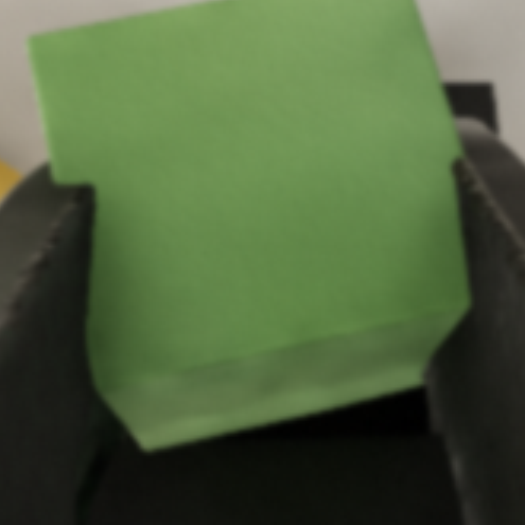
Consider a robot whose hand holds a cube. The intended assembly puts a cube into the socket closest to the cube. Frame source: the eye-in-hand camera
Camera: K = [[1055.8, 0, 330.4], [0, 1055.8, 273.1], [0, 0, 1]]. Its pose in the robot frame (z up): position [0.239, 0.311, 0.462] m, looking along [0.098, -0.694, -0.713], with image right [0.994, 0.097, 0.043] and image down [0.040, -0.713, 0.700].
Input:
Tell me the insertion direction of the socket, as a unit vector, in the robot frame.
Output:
[0.06, -0.92, -0.38]

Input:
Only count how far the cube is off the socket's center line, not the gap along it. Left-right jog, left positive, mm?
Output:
-1.8 mm

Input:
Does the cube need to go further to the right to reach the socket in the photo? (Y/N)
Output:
Y

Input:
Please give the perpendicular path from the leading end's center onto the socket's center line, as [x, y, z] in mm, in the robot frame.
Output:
[1.9, 0.0, 0.2]

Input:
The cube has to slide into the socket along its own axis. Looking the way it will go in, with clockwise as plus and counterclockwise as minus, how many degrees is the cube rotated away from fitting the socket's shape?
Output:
-13°

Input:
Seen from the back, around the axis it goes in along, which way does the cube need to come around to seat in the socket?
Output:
Clockwise

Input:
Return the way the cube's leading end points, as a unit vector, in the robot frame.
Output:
[0.07, -0.88, -0.47]

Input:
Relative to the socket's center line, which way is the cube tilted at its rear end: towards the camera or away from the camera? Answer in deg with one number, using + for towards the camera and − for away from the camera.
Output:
+6

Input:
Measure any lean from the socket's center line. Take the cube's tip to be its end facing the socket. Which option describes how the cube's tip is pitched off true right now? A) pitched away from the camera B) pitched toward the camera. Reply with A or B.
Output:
A

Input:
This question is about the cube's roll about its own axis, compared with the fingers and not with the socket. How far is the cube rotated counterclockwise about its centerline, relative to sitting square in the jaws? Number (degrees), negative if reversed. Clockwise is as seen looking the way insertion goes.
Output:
+13

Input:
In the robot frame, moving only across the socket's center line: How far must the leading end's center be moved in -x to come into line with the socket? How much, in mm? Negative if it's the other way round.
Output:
-1.9

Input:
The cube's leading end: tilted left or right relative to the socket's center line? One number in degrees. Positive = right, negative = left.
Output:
+1

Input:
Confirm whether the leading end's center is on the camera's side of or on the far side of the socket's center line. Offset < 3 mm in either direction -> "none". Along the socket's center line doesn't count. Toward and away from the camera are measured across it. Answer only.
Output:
none
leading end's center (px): (261, 277)
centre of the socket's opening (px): (277, 285)
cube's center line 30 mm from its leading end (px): (253, 177)
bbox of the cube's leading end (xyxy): [84, 114, 447, 458]
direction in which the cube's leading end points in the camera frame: [-0.04, 0.30, 0.95]
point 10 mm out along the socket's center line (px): (277, 250)
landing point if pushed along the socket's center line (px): (261, 283)
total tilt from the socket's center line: 6°
